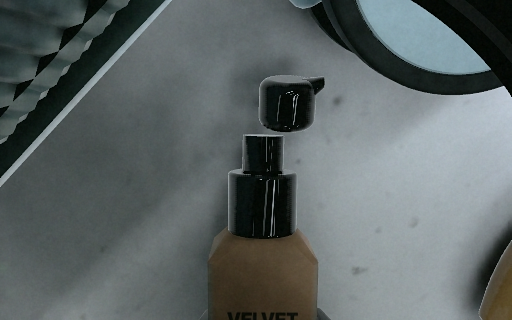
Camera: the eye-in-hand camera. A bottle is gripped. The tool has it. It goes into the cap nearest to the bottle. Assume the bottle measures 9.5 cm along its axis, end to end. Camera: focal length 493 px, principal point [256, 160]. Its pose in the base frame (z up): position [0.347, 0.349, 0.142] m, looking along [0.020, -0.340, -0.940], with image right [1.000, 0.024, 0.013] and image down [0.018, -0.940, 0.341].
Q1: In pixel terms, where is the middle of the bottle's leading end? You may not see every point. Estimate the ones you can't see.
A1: [263, 135]
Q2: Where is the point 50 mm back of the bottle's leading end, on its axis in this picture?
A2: [261, 311]
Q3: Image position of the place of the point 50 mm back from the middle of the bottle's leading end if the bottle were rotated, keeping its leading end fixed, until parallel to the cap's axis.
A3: [258, 289]
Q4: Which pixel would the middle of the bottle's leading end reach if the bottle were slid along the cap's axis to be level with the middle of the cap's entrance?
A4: [263, 123]
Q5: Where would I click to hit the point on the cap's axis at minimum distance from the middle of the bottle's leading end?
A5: [285, 137]
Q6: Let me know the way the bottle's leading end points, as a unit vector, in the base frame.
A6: [-0.01, 0.97, -0.25]
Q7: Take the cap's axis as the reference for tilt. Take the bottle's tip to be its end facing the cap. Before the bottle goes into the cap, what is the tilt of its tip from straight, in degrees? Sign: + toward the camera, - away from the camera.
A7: -15°
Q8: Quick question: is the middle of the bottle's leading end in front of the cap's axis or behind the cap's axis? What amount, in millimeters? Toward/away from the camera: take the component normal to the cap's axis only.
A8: Behind, 1.4 mm
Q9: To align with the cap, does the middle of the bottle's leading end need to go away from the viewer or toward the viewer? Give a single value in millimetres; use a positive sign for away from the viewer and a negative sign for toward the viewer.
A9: -1.4
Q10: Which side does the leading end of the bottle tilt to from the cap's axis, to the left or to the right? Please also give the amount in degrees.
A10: Left, 1°
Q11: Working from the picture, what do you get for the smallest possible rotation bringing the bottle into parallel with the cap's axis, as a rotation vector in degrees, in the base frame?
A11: [15, 0, -1]
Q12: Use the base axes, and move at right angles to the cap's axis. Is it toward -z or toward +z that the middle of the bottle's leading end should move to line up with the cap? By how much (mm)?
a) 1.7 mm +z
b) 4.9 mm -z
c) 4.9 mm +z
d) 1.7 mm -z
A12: a
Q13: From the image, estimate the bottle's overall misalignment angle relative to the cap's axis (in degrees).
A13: 15°
